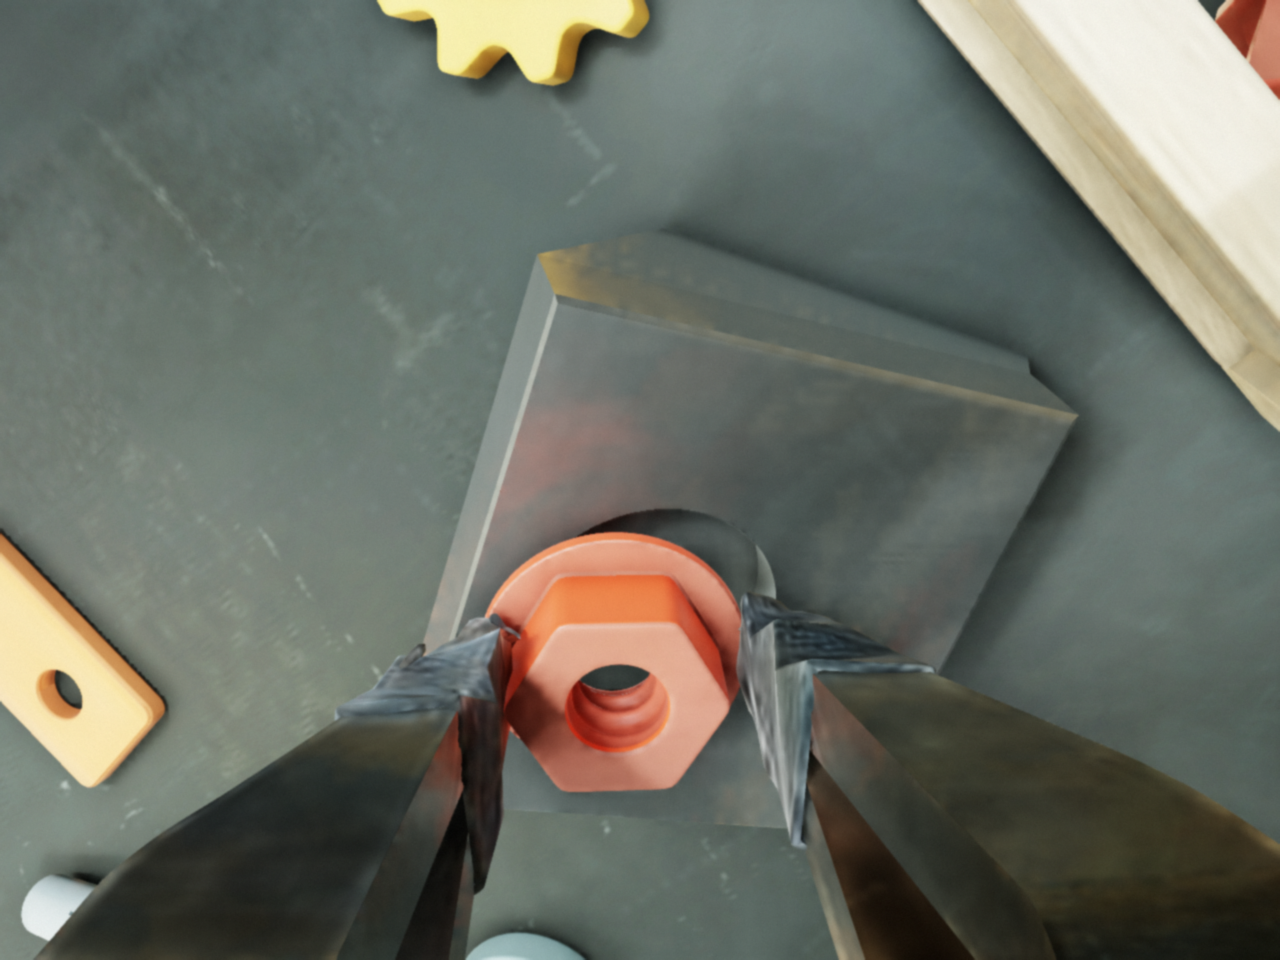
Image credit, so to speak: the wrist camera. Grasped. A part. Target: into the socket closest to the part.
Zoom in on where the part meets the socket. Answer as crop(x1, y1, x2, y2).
crop(340, 280, 910, 850)
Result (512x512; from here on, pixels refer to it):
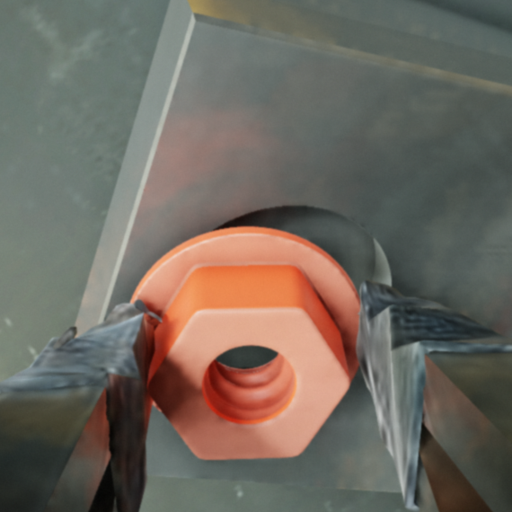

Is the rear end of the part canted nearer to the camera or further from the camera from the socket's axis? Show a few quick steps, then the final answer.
Leading end at [245, 331]
10 mm back along its center line: [248, 370]
If it were straight, that would be at [260, 376]
The difference has a component of 8.6 px nearer to the camera
At about 5.47 px/mm, that's 8.6 / 5.47 = 1.6 mm
Its rear end leans asin(1.6 / 10) = 9° that way, so its leading end points further from the camera
Final answer: nearer

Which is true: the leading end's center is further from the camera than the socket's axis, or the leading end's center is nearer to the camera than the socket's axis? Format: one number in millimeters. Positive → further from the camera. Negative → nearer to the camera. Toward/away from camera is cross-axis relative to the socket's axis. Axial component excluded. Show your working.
Leading end at [245, 331], socket at [277, 308]
Gap along the axis ≈ 10.4 mm
Pushed straight in, it lands at [231, 288]
Its miss has a component of 34.1 px nearer to the camera
Scale that way ≈ 5.05 px/mm
Offset = 34.1 / 5.05 = 6.8 mm
Final answer: -6.8
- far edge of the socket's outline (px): [305, 390]
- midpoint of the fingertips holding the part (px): [258, 315]
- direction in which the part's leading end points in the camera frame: [-0.06, -0.41, 0.91]
